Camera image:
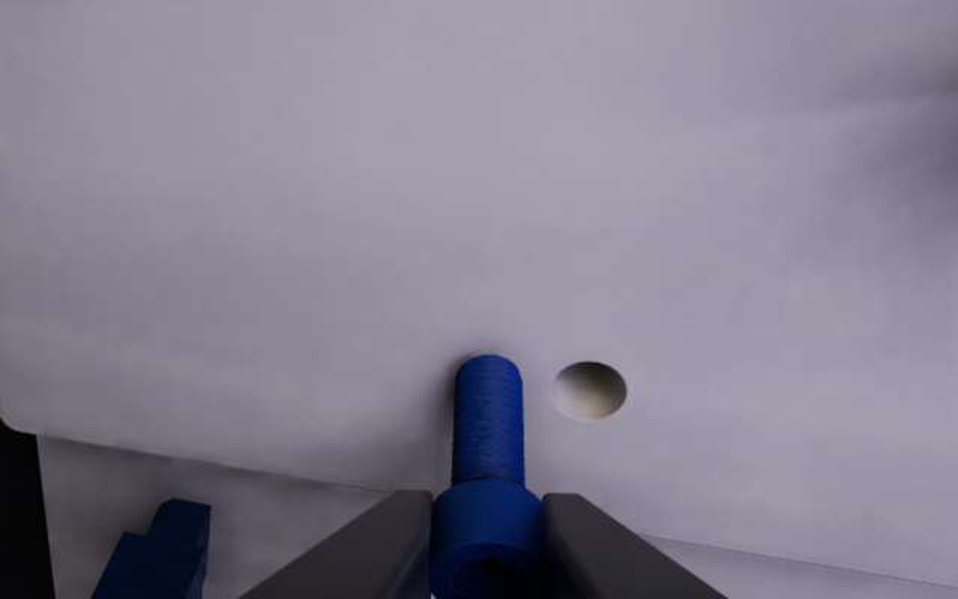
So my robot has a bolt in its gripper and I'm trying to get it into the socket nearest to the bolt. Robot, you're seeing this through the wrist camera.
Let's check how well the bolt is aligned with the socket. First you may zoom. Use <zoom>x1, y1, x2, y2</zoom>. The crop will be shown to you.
<zoom>280, 139, 740, 599</zoom>
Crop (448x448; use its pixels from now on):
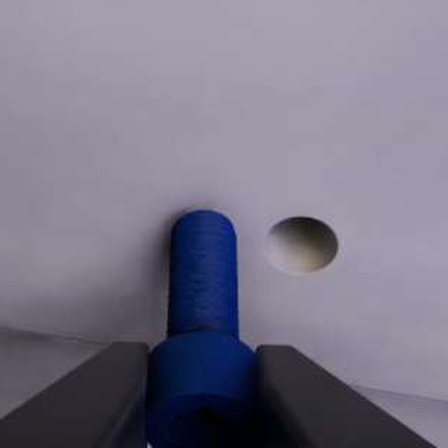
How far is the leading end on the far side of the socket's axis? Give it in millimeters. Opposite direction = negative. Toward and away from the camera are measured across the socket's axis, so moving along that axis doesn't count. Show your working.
Leading end at [203, 233], socket at [300, 246]
Gap along the axis ≈ 1.9 mm
Pushed straight in, it lands at [204, 224]
Its miss has a component of 16.3 px towards the camera
Scale that way ≈ 6.31 px/mm
Offset = 16.3 / 6.31 = 2.6 mm
Answer: -2.6
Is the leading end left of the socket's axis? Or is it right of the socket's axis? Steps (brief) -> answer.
Leading end at [203, 233], socket at [300, 246]
Gap along the axis ≈ 1.9 mm
Pushed straight in, it lands at [204, 224]
Its miss has a component of 97.1 px left
Scale that way ≈ 8.01 px/mm
Offset = 97.1 / 8.01 = 12.1 mm
Answer: Left
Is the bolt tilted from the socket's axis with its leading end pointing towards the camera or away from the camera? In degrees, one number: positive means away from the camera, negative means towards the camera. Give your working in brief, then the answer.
If it were straight, the bolt would be seen about 38° from end-on
It's seen about 45° from end-on
Its rear end leans 45 - 38 = 7° away from the camera, so its leading end points towards the camera
Answer: -7
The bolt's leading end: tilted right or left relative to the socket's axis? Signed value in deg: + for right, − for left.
-4
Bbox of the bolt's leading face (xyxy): [170, 209, 236, 256]
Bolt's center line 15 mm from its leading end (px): [202, 328]
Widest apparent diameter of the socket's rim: 72 px
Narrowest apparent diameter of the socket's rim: 56 px
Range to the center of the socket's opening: 13.0 cm
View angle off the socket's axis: 39 degrees
